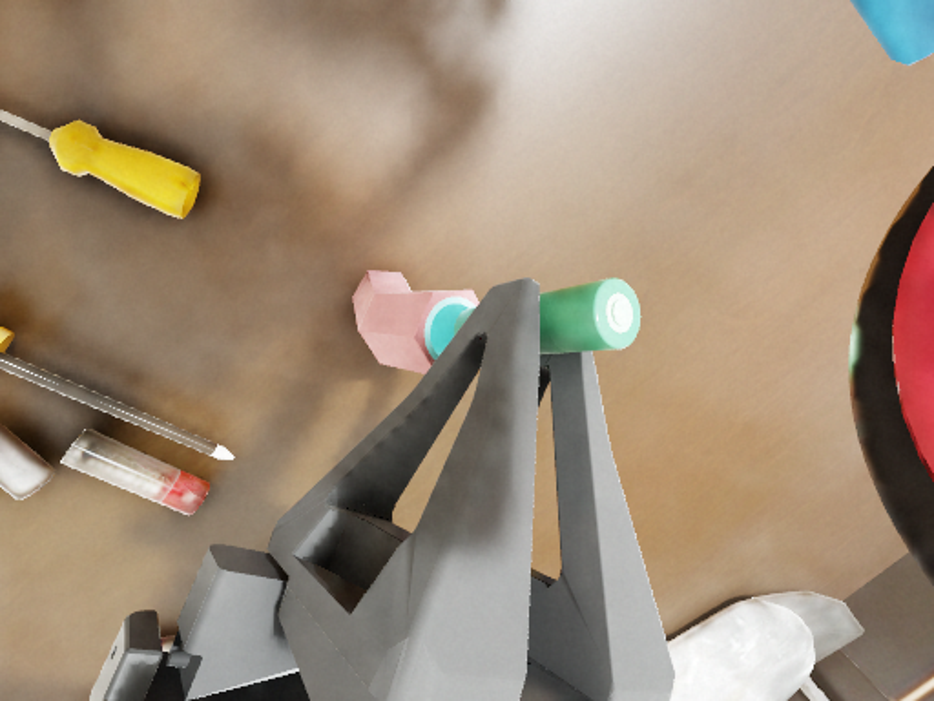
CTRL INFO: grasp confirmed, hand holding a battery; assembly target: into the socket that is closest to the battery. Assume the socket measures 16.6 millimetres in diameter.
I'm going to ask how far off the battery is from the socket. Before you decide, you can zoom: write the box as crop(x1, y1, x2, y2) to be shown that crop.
crop(380, 240, 610, 470)
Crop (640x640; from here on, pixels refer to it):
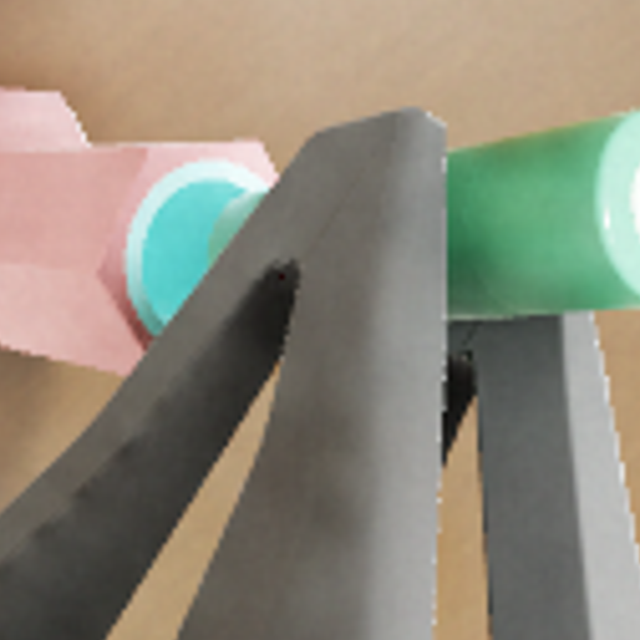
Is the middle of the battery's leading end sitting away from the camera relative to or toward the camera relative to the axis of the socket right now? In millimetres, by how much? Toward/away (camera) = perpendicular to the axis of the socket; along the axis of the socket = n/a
Away, 2.6 mm
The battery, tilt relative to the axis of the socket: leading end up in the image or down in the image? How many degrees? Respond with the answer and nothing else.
Down, 8°
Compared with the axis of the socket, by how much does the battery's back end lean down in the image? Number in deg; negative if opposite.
-8
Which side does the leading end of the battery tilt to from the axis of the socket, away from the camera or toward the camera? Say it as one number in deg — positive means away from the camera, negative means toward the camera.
1
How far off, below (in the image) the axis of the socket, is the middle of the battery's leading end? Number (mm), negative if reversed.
-0.3
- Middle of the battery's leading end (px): [262, 262]
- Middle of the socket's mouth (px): [212, 260]
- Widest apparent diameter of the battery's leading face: 141 px
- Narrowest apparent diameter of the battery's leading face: 115 px
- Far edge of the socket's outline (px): [278, 266]
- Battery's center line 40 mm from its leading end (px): [568, 219]
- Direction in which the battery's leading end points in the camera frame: [-0.57, 0.05, 0.82]
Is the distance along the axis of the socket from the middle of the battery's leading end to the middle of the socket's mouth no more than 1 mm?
No
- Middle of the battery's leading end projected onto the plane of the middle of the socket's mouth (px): [233, 259]
